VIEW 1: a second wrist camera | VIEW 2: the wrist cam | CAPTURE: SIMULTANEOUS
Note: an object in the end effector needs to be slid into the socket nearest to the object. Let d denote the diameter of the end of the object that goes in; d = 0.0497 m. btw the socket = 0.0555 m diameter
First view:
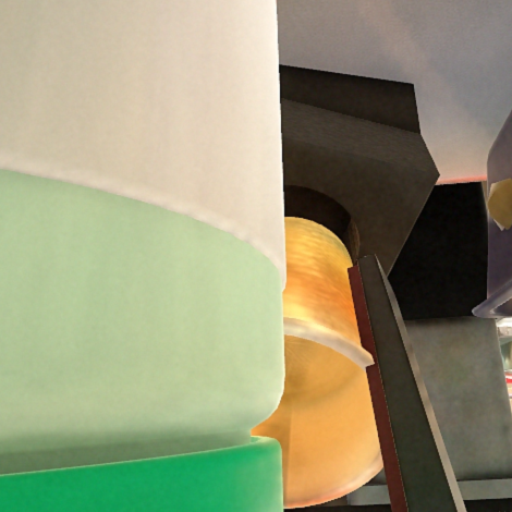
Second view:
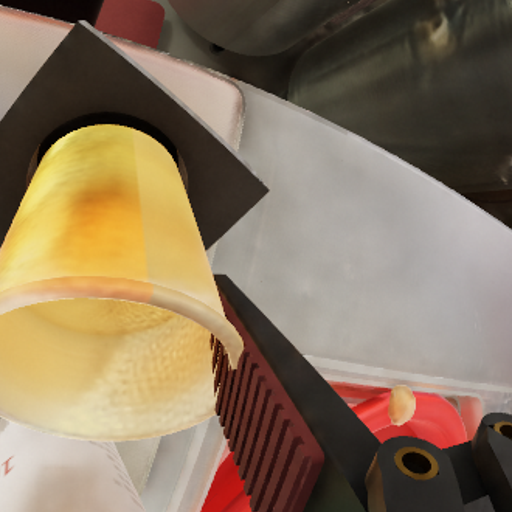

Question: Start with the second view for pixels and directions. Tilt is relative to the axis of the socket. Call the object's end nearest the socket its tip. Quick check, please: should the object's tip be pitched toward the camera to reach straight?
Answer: No
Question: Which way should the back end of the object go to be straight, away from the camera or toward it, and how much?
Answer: Toward the camera, 12.2 degrees.
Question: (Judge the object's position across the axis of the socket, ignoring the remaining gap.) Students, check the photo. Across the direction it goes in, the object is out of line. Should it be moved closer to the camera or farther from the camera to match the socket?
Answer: Farther
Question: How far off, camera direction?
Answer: 5.1 mm too close to the camera.
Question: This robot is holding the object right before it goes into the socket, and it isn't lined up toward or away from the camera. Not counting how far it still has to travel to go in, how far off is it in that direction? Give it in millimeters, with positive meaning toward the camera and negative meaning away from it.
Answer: +5.1 mm
